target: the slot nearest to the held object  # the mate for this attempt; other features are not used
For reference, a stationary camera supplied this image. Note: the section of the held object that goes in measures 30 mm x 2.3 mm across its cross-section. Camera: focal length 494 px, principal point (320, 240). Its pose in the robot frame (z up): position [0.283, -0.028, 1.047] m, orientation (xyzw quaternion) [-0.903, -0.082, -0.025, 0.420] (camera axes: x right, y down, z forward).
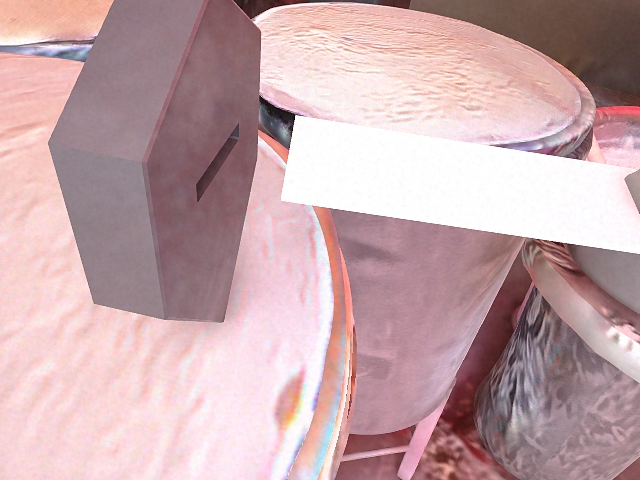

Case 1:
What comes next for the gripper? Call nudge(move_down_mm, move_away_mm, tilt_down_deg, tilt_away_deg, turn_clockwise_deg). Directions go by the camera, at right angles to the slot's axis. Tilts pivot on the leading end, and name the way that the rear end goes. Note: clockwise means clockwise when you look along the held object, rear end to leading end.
nudge(4.7, 8.5, 2, -8, 10)

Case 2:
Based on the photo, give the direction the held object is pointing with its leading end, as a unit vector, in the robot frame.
[-1.00, -0.08, 0.05]

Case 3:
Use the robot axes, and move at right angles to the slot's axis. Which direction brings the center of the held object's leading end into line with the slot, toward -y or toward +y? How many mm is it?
+y, 4.6 mm

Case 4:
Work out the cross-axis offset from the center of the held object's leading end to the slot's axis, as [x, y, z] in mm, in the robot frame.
[0.3, 4.6, -8.5]
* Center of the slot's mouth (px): (219, 159)
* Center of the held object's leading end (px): (288, 154)
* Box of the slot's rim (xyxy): [196, 122, 239, 203]
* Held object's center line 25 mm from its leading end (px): (386, 171)
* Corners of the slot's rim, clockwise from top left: (239, 122), (239, 139), (197, 203), (196, 184)
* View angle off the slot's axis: 73°
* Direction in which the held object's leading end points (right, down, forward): [-0.99, -0.15, -0.07]
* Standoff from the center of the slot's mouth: 19.7 mm
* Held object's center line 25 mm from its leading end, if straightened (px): (387, 174)
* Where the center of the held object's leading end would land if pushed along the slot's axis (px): (212, 139)
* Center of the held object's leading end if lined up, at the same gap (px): (290, 173)
